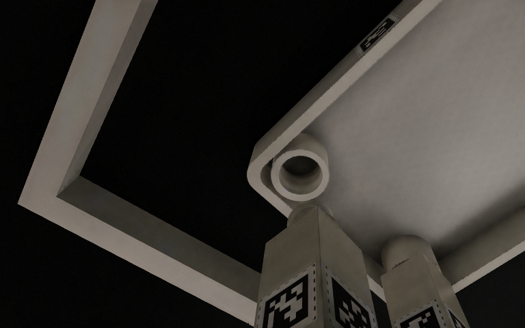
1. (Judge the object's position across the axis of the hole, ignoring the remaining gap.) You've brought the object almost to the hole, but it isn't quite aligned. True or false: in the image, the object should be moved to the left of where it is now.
True
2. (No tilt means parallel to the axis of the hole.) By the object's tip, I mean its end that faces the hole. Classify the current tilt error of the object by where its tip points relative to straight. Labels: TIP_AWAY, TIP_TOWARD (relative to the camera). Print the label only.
TIP_AWAY
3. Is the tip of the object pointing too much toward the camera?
No
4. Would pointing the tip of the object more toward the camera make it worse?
No
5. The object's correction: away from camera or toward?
Toward the camera.
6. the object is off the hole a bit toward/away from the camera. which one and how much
away, 6.3 mm
